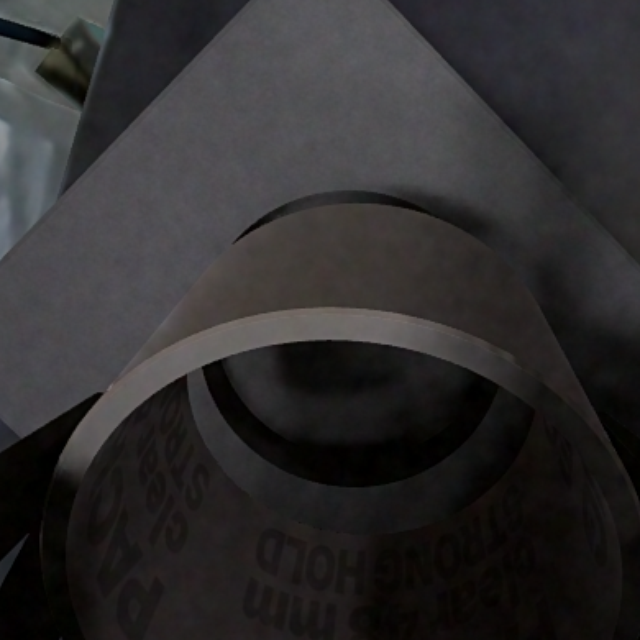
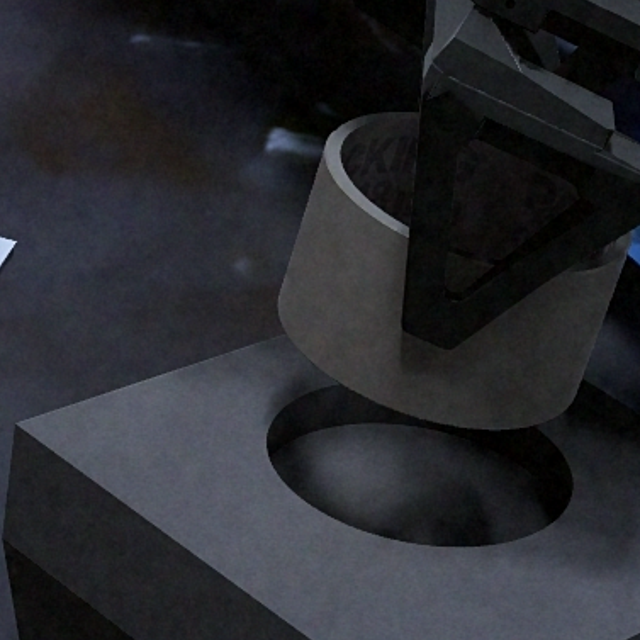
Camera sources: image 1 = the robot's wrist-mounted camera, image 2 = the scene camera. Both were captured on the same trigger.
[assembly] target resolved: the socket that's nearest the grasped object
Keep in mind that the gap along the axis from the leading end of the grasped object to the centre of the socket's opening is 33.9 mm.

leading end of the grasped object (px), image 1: [361, 389]
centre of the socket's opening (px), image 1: [350, 343]
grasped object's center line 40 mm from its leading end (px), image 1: [345, 542]
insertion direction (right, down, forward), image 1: [0.03, -0.11, 0.99]
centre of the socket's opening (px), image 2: [420, 460]
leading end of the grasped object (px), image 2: [428, 343]
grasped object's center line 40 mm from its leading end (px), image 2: [471, 216]
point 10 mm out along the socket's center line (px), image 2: [426, 429]
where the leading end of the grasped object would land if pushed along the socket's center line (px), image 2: [408, 449]
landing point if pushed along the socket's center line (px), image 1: [368, 331]

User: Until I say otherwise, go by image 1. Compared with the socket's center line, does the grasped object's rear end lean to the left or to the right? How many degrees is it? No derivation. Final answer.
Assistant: right, 1 degree

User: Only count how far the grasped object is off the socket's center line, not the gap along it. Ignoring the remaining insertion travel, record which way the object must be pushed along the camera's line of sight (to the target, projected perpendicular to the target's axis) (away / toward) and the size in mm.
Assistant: Away, 4.1 mm

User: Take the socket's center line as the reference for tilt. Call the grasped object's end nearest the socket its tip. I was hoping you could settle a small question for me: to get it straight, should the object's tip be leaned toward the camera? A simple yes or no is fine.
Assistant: No

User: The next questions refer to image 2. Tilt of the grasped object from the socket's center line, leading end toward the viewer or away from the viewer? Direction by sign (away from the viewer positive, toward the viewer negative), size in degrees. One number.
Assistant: -1

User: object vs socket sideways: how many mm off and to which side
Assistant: 3.9 mm, left
